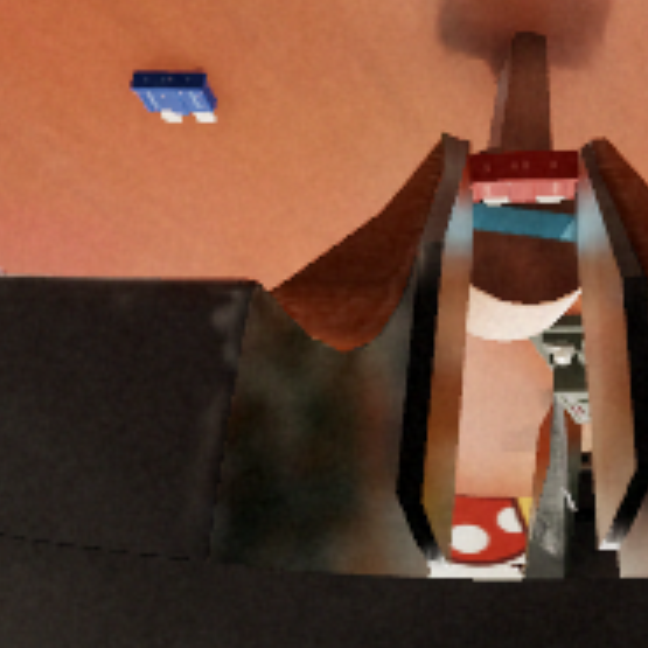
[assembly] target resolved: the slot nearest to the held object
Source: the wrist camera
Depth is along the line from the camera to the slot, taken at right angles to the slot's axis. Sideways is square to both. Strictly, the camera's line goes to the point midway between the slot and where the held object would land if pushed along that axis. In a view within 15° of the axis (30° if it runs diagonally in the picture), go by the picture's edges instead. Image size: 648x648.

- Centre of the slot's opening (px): [523, 221]
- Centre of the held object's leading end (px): [523, 201]
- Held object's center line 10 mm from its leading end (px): [521, 184]
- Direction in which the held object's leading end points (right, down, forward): [0.07, 0.34, 0.94]
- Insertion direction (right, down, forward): [-0.17, 0.45, 0.87]
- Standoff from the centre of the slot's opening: 1.6 mm
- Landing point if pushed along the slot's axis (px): [521, 204]
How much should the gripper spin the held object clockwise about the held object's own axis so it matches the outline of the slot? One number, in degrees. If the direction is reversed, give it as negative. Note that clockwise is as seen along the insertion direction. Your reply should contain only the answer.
5
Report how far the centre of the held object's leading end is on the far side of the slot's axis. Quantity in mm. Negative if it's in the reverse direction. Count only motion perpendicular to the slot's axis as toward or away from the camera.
3.0
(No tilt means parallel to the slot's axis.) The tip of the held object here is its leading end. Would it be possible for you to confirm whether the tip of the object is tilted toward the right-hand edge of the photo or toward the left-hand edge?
It is tilted toward the right-hand edge.
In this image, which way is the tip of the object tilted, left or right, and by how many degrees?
Right, 9 degrees
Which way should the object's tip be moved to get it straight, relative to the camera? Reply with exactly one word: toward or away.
toward
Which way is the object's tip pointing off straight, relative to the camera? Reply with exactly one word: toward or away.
away
